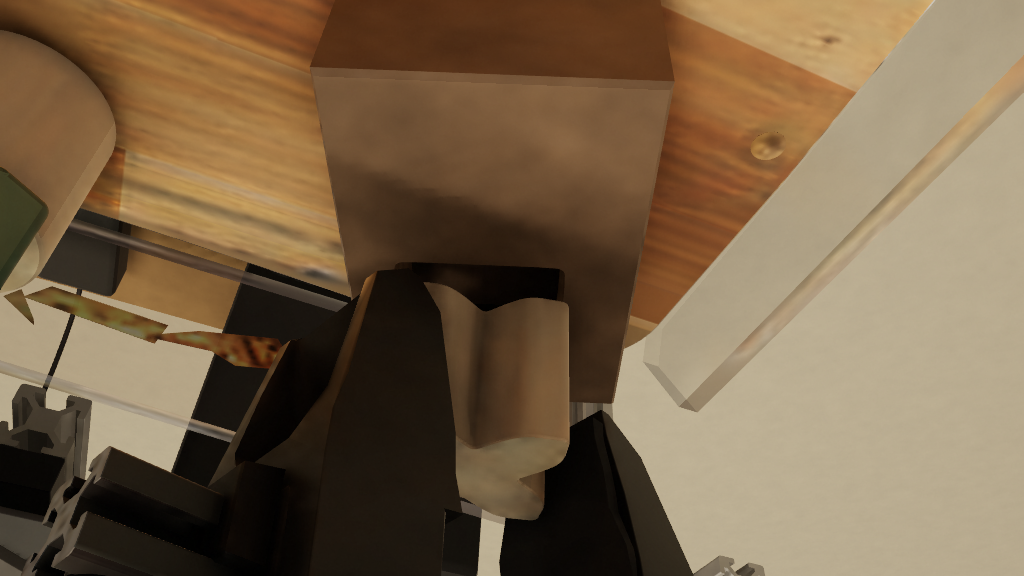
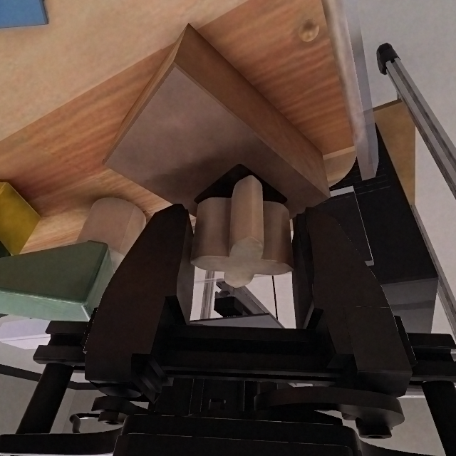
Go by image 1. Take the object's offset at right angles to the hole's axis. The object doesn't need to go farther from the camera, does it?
No, it doesn't.

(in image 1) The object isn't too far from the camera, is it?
Yes, it is.

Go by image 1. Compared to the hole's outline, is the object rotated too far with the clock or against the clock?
with
